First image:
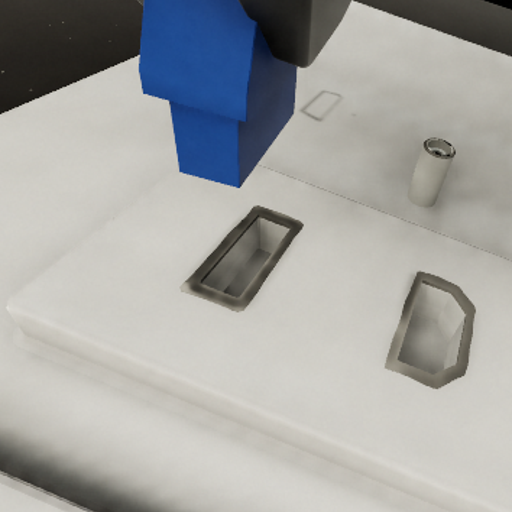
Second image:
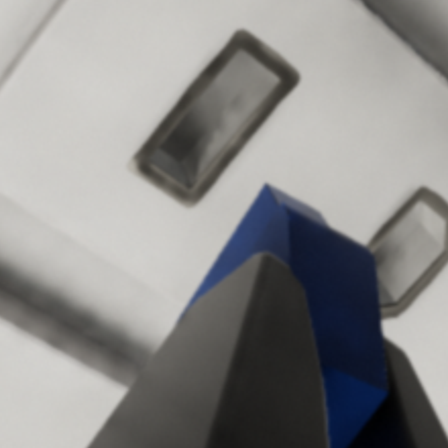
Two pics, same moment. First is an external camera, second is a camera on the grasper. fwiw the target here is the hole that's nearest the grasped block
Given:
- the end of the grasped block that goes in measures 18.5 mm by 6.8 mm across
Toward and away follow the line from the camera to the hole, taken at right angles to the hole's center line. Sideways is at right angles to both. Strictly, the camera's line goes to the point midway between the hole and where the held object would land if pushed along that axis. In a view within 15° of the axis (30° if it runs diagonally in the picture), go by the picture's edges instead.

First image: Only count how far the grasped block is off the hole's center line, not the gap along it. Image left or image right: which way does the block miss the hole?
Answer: Image left
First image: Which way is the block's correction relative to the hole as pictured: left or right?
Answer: Right
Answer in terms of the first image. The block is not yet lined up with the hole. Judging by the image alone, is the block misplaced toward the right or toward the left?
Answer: Toward the left
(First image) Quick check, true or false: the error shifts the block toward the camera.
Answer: True
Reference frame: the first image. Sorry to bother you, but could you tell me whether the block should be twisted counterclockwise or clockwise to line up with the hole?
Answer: Clockwise
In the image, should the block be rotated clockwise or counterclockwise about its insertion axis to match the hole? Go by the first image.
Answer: clockwise
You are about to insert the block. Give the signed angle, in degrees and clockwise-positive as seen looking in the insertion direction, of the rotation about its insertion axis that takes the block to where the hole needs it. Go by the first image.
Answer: +8°
